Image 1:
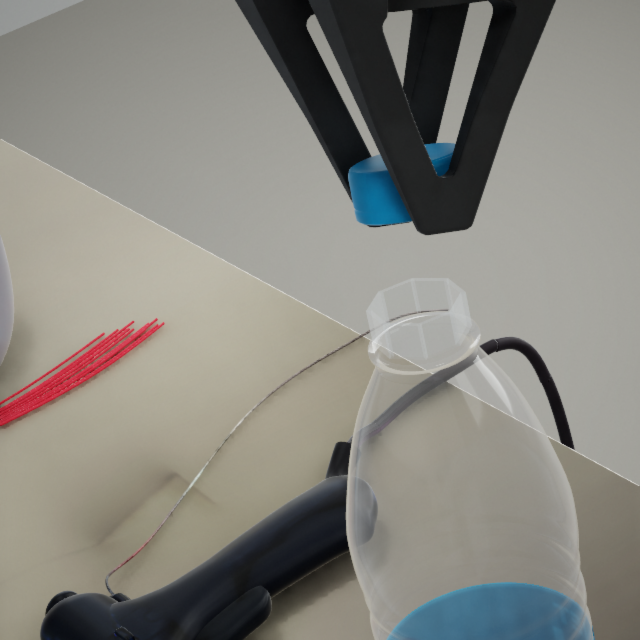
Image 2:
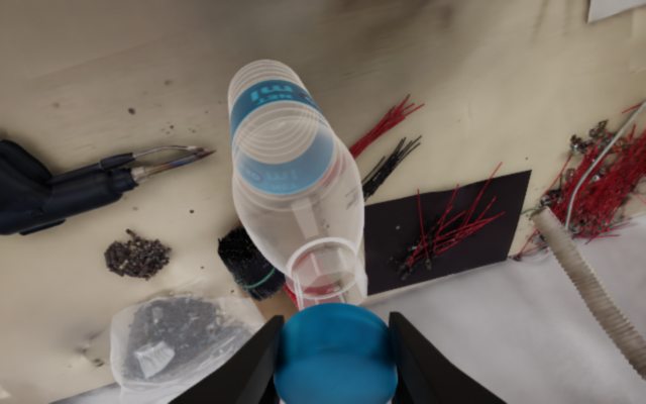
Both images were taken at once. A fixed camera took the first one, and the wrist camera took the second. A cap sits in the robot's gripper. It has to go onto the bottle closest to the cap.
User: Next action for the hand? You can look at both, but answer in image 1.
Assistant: Swing the cap's back end 15 deg nearer to the camera, pivoting on its leading end. Shift the cap 5 mm to the left and 8 mm nearer to the camera. Then push it straight on.
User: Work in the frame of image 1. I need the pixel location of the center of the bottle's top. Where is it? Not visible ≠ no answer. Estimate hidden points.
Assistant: (415, 301)
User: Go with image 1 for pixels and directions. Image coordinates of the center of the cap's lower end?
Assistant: (416, 208)
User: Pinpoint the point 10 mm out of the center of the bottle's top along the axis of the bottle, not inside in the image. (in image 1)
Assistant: (408, 269)
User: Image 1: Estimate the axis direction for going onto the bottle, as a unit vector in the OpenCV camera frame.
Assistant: [0.19, 0.86, 0.48]
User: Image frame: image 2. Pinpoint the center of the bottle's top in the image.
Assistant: (333, 295)
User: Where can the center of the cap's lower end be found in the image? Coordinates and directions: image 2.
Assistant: (335, 342)
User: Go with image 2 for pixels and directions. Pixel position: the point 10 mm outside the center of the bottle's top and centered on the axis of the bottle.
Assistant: (341, 318)
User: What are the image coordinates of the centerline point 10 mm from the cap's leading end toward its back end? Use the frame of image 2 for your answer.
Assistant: (335, 373)
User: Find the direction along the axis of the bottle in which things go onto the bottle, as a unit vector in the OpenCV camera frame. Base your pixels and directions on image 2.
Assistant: [-0.23, -0.55, 0.80]
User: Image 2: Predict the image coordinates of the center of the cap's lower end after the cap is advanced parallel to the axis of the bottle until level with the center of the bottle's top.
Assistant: (317, 283)
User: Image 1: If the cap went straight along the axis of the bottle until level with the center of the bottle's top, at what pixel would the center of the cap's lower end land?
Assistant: (431, 284)
